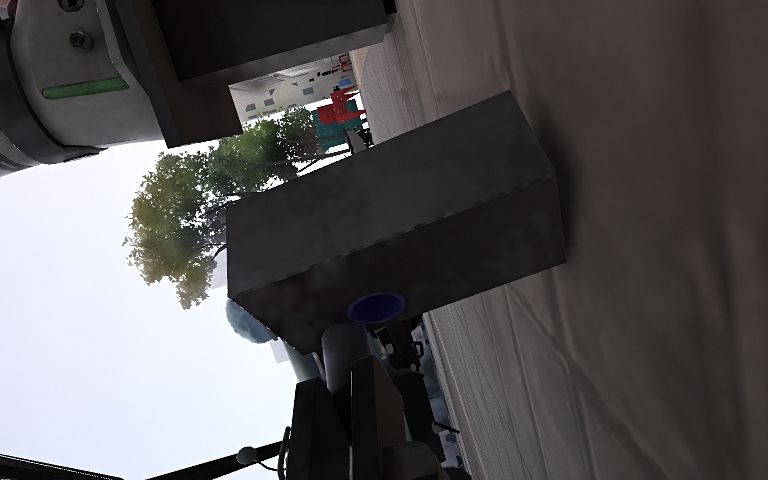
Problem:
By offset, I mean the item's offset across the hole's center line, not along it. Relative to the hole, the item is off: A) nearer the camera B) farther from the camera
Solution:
B
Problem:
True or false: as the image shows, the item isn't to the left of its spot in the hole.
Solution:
False
